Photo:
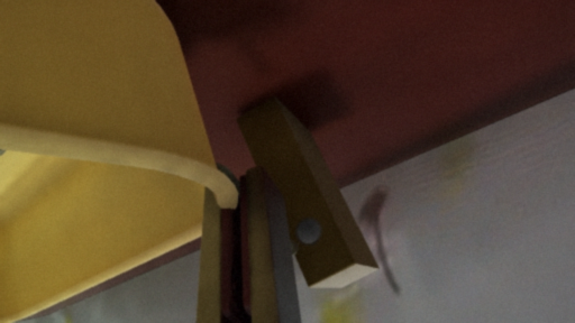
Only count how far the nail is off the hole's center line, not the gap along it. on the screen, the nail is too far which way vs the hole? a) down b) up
a
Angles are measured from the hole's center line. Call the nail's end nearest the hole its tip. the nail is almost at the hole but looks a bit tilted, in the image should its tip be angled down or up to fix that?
its tip should be angled up.
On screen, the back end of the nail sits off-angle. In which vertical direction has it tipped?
Up
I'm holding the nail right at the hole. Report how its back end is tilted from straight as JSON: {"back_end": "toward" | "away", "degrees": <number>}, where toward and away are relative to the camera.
{"back_end": "away", "degrees": 6}
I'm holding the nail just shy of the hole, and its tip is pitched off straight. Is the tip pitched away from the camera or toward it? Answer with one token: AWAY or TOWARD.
TOWARD
